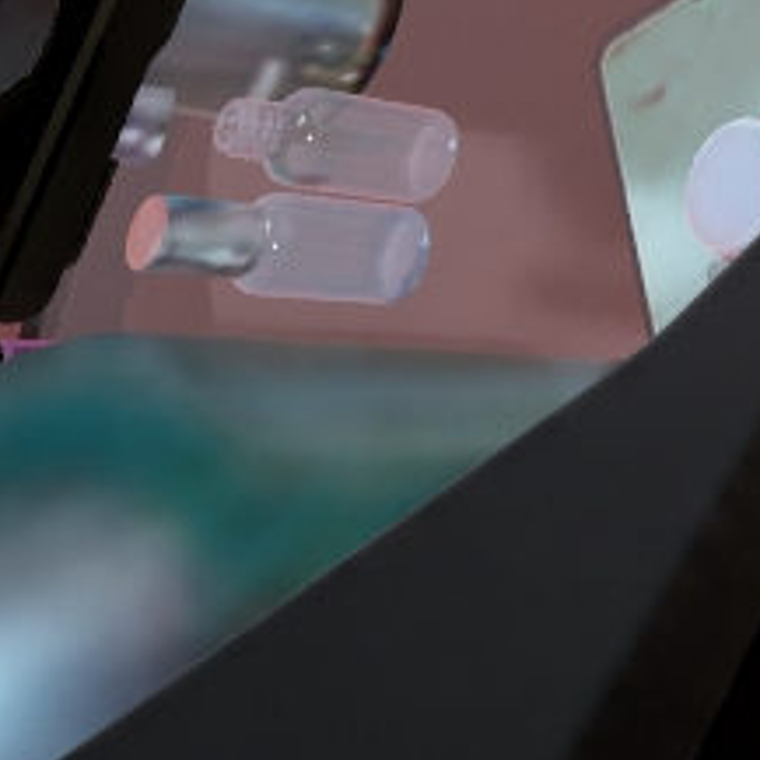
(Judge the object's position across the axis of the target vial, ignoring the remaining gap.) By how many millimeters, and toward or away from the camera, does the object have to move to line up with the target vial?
6.4 mm away from the camera.
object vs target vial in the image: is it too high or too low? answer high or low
low
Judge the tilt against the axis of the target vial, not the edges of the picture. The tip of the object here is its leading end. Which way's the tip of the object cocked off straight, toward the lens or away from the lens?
Toward
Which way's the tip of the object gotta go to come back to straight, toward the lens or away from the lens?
Away
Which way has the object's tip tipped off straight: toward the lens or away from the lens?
Toward the lens, by 20°.
